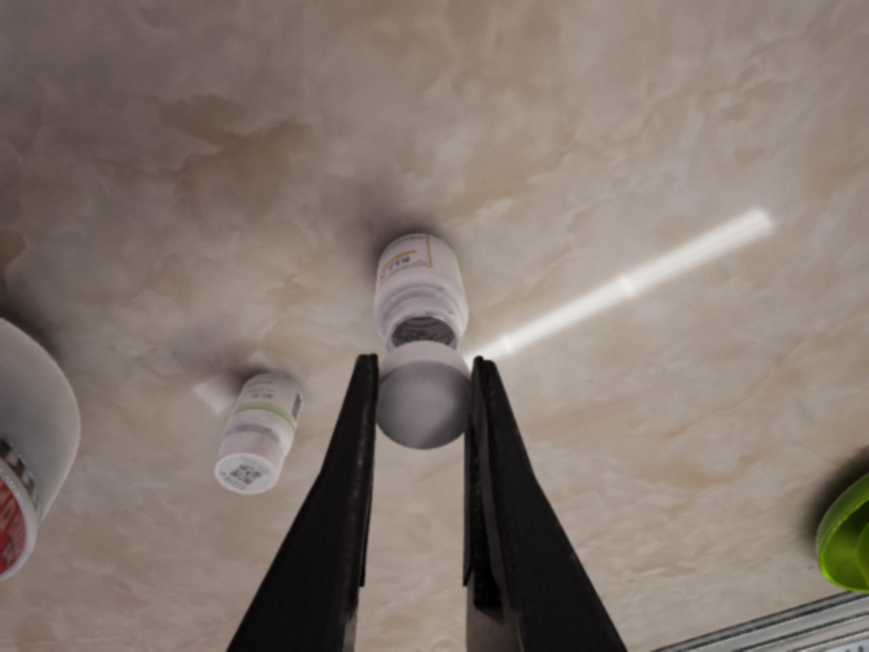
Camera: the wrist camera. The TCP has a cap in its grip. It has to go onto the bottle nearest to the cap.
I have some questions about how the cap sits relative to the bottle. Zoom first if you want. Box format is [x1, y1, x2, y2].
[340, 270, 510, 440]
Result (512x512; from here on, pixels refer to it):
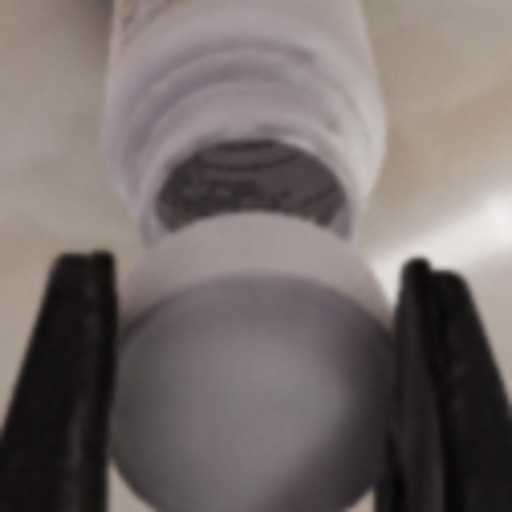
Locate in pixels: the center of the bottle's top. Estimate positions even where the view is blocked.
x=251, y=225
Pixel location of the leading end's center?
x=250, y=344
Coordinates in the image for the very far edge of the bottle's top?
x=256, y=315
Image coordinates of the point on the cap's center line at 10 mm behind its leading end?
x=253, y=397
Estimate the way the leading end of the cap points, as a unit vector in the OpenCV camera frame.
[-0.05, -0.37, 0.93]
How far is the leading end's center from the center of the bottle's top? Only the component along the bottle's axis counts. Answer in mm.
18.2 mm
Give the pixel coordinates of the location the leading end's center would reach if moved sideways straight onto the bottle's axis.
x=258, y=330
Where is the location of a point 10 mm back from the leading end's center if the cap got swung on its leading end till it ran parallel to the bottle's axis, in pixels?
x=254, y=413
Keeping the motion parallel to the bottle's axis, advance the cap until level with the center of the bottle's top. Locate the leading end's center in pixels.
x=243, y=238
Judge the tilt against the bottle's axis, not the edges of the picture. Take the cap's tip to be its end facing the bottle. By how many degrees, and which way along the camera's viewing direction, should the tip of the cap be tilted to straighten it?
10° toward the camera
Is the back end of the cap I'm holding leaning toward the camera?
Yes.
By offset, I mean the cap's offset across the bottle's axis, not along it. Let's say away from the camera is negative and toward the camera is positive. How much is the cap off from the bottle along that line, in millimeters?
-1.6 mm
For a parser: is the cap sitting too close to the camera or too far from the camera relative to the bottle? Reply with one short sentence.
It is too far from the camera.
